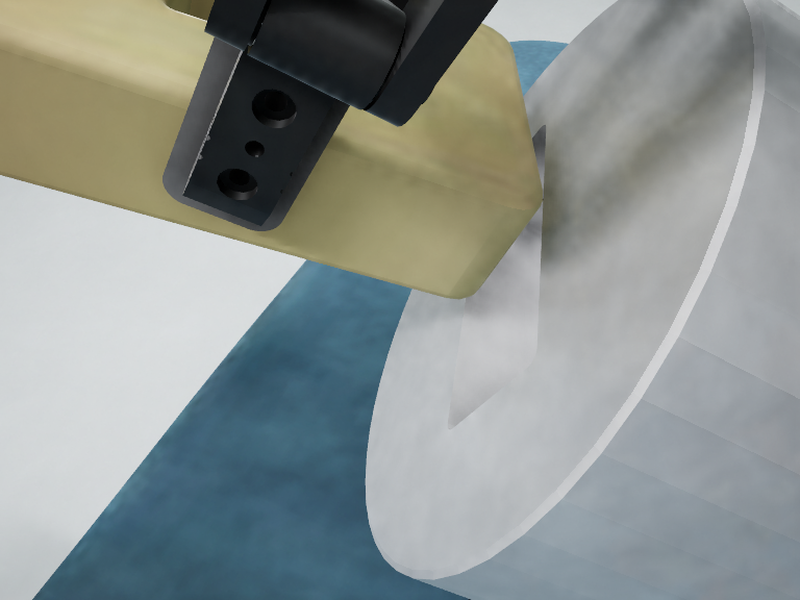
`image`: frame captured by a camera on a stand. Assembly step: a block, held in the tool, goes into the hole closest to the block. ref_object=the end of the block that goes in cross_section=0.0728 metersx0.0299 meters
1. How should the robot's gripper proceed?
Swing the block's rear end 8° toward the top of the picture and 4° to the far side, pivoting on its leading end. Roll it 3° clockwise, as seen from its rear end. Shift the block 19.8 mm toward the bottom of the picture and 17.8 mm to the near side. Then slide it straight in.
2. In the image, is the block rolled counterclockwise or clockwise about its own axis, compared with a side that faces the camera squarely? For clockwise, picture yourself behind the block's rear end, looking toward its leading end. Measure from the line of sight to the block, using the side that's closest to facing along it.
clockwise
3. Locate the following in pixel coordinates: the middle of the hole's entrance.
[500, 262]
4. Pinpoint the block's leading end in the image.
[500, 162]
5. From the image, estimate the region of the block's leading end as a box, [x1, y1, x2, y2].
[467, 44, 550, 297]
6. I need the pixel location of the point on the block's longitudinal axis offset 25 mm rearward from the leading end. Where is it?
[403, 127]
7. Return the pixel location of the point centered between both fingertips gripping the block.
[251, 96]
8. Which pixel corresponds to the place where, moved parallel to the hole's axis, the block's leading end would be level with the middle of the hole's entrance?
[521, 174]
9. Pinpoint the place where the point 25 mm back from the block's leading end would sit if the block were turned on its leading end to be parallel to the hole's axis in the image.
[408, 112]
